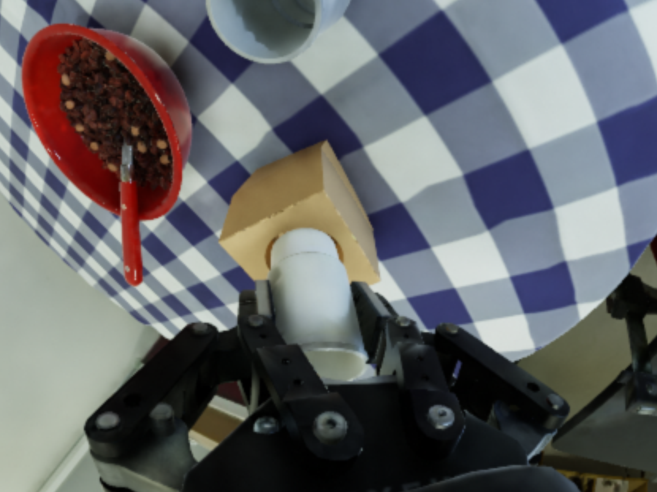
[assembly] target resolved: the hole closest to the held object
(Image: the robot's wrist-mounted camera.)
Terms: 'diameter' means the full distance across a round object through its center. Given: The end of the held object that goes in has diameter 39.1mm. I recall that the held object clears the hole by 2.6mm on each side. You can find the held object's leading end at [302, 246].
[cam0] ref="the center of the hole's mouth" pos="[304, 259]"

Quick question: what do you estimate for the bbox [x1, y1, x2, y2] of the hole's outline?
[265, 227, 344, 287]
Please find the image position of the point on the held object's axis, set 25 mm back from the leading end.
[307, 285]
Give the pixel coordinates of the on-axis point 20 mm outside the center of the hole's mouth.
[303, 285]
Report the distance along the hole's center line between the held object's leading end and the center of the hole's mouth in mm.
6.5 mm
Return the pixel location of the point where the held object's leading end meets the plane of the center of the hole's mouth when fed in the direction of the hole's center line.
[302, 238]
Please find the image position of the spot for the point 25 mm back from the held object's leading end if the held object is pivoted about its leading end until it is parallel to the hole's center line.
[300, 281]
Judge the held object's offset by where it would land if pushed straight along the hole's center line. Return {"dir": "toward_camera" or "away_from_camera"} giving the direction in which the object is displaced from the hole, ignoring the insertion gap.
{"dir": "toward_camera"}
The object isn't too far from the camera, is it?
No, it isn't.
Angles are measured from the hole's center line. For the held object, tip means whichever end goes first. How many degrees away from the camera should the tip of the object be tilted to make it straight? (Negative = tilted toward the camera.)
8°
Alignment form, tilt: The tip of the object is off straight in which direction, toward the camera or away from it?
The tip is off straight by 8° toward the camera.
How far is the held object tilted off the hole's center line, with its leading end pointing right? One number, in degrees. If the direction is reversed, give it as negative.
-8
